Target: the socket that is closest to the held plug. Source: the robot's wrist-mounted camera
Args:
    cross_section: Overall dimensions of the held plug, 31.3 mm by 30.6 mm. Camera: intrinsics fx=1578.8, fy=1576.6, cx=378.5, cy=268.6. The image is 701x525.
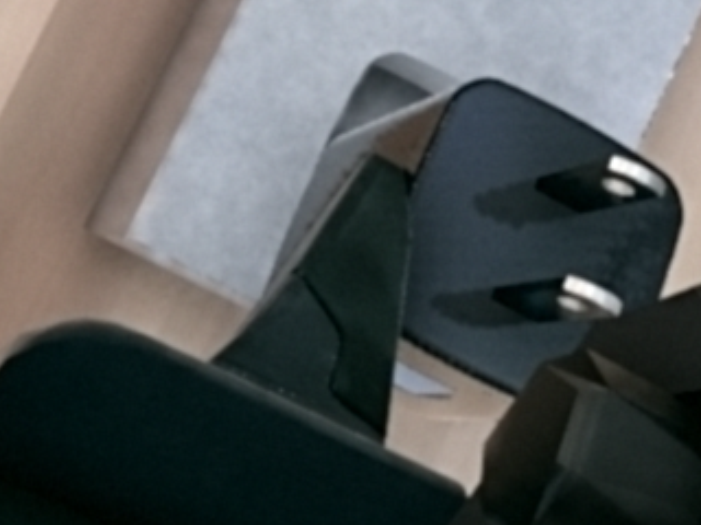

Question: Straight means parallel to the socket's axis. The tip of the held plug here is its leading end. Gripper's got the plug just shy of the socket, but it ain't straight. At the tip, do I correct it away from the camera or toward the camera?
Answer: Away

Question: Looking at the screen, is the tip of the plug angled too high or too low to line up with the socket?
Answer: Too low

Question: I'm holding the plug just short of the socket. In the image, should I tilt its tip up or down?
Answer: Up

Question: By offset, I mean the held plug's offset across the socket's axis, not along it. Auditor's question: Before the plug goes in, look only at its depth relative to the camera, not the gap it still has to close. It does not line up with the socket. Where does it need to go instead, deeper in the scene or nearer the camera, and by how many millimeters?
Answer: Deeper in the scene, 14.8 mm

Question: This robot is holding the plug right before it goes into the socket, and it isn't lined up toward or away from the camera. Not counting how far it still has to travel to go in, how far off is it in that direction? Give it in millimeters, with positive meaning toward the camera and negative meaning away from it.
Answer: +14.8 mm

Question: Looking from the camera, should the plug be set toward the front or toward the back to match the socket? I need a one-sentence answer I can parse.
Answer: It should be set toward the back.

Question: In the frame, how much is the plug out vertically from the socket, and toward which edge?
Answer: 12.5 mm, toward the bottom edge

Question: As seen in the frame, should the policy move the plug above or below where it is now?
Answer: Above
